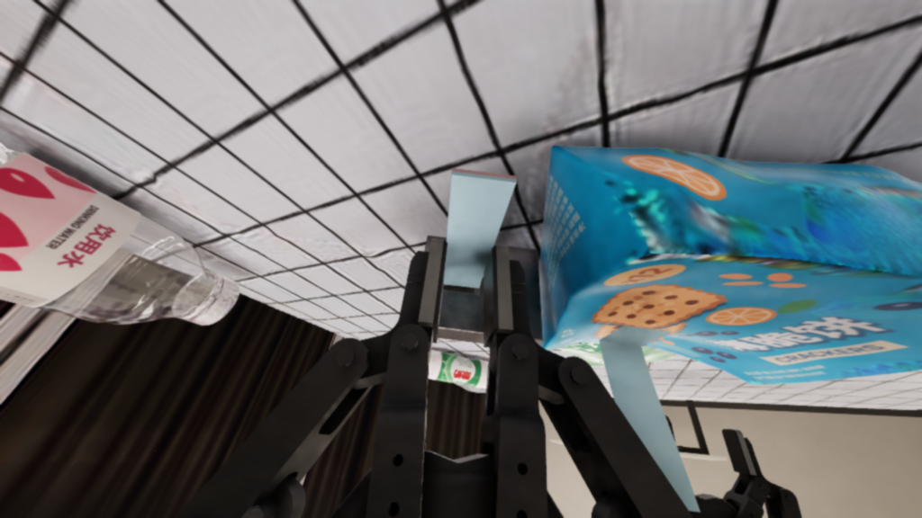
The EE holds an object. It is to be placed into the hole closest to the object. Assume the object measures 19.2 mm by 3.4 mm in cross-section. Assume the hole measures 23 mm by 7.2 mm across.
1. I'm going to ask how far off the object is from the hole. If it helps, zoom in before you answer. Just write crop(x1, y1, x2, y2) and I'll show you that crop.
crop(400, 180, 520, 300)
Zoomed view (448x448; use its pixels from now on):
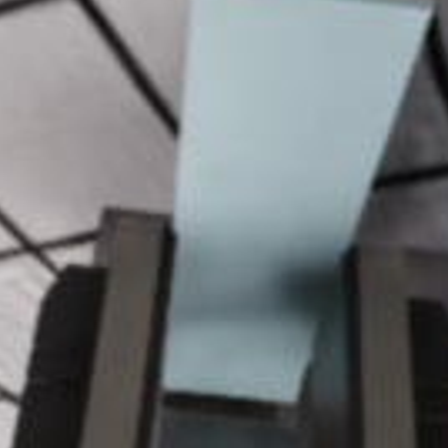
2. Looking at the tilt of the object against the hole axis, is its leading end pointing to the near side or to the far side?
Far side
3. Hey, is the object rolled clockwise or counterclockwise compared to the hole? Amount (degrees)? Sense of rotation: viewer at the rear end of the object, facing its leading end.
1° counterclockwise
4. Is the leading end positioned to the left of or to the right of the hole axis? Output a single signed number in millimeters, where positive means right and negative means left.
+3.4
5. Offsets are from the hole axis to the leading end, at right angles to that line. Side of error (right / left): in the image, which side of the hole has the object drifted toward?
Right
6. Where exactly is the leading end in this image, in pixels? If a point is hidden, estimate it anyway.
x=228, y=385
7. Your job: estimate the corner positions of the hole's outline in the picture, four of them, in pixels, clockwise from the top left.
x=127, y=359, x=285, y=378, x=281, y=423, x=120, y=403
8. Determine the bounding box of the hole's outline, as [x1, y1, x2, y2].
[120, 359, 285, 423]
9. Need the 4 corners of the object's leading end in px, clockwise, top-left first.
x=162, y=367, x=296, y=381, x=295, y=403, x=159, y=388
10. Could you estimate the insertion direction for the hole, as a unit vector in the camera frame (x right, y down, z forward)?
[-0.07, 0.53, 0.84]
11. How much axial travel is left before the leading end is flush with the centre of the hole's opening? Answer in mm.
2.1 mm
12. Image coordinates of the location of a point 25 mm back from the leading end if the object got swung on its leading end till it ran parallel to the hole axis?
x=244, y=290
